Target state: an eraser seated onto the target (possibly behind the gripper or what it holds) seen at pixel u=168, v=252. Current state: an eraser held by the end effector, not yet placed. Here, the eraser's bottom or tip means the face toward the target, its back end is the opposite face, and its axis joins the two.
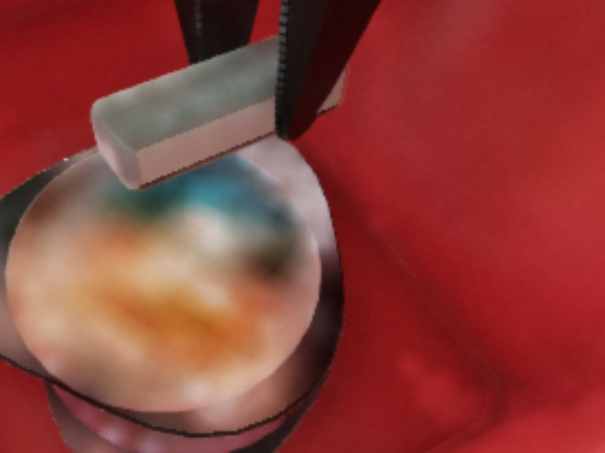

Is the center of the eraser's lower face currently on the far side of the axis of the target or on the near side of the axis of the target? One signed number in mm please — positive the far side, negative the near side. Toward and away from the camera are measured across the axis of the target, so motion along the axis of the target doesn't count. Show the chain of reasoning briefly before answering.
Bottom at (222, 134), target at (168, 252)
Gap along the axis ≈ 14.9 mm
Pushed straight on, it lands at (214, 197)
Its miss has a component of 57.9 px to the far side
Scale that way ≈ 4.8 px/mm
Offset = 57.9 / 4.8 = 12.1 mm
Final answer: 12.1
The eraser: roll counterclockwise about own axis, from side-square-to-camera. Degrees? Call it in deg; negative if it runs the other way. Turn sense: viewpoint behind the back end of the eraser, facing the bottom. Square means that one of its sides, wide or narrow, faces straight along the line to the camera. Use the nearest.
31
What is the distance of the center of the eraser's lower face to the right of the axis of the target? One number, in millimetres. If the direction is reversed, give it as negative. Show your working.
Bottom at (222, 134), target at (168, 252)
Gap along the axis ≈ 14.9 mm
Pushed straight on, it lands at (214, 197)
Its miss has a component of 43.4 px right
Scale that way ≈ 5.77 px/mm
Offset = 43.4 / 5.77 = 7.5 mm
Final answer: 7.5
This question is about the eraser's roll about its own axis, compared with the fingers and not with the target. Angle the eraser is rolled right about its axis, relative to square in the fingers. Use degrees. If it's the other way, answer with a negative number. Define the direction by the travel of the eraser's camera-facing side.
-18
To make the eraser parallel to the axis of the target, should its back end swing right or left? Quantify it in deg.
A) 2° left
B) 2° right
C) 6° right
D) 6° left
C
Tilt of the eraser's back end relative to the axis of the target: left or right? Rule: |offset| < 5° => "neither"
Left
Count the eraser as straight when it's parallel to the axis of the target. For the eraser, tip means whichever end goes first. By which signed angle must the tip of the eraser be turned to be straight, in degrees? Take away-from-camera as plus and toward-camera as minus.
+12°
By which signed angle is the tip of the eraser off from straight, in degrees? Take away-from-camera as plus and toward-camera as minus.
-12°
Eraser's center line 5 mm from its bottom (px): (221, 102)
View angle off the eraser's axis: 57°
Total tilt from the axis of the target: 14°
